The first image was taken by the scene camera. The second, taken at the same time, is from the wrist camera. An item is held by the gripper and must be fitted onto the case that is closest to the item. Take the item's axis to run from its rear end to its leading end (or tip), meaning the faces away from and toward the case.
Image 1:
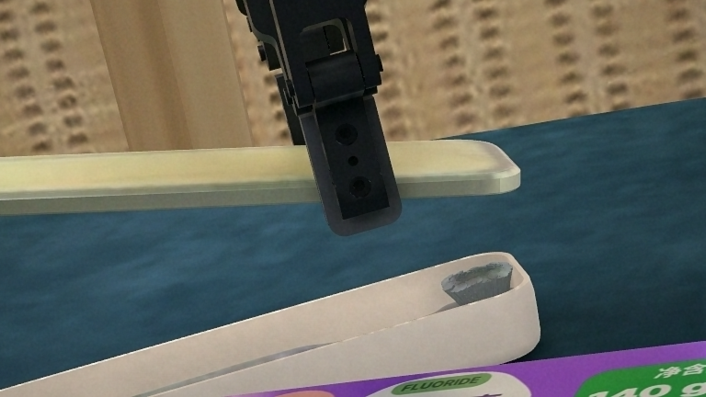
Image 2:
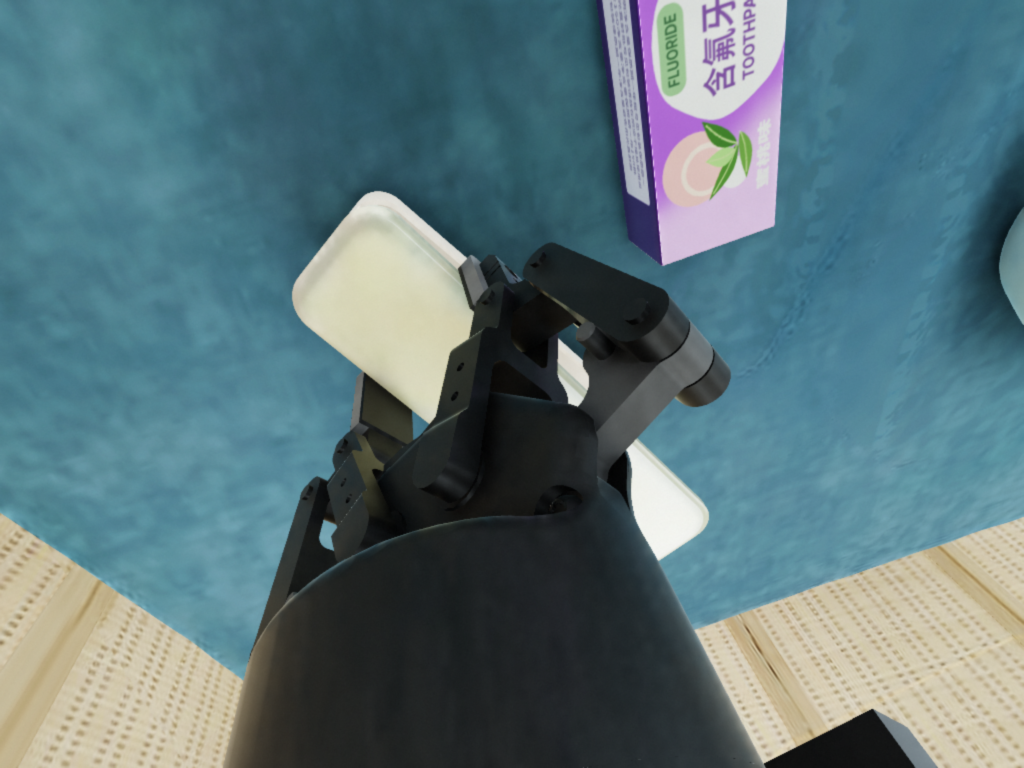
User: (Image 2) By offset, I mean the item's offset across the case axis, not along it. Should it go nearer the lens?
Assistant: No

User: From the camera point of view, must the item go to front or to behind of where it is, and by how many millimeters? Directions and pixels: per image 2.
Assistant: To behind, 4.5 mm

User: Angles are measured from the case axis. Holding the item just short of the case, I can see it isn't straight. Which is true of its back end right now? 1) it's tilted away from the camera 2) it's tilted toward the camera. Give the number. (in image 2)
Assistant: 2

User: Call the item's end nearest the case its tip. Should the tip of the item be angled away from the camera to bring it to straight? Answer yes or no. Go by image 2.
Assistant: no

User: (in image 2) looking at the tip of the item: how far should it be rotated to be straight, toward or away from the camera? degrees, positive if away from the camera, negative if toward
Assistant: -12.0°

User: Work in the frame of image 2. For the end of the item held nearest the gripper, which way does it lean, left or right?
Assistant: left
